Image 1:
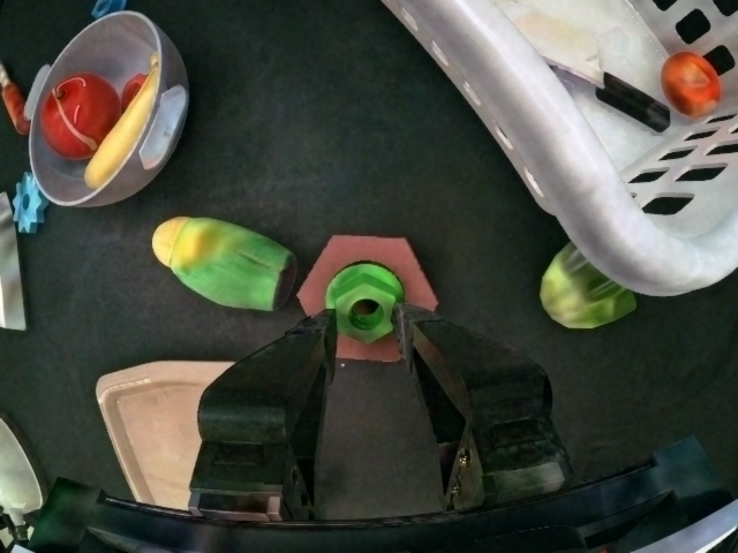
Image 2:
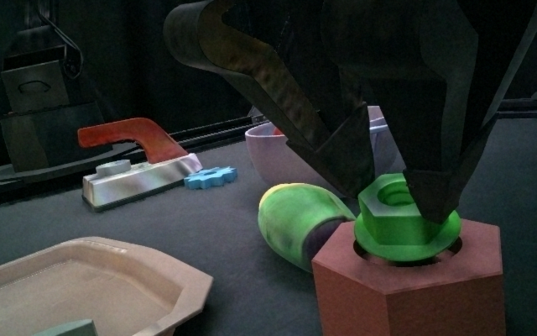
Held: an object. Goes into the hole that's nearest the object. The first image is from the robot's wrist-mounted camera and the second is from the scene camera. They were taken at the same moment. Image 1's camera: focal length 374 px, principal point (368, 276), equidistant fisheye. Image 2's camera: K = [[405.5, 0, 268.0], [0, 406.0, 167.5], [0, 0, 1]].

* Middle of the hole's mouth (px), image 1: (365, 299)
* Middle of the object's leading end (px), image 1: (365, 301)
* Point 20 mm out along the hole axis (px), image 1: (358, 306)
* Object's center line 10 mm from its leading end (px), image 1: (365, 311)
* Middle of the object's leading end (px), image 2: (405, 226)
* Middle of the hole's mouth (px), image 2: (405, 242)
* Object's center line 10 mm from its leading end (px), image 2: (401, 201)
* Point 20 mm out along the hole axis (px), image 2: (399, 184)
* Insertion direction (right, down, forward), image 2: [0.17, 0.96, 0.21]
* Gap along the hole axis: 6 mm
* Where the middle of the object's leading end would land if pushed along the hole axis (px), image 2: (406, 242)
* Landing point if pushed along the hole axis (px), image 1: (366, 299)
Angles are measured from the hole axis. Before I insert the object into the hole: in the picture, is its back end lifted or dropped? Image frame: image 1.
Dropped
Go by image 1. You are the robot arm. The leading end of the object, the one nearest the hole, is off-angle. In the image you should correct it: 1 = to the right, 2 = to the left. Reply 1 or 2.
1
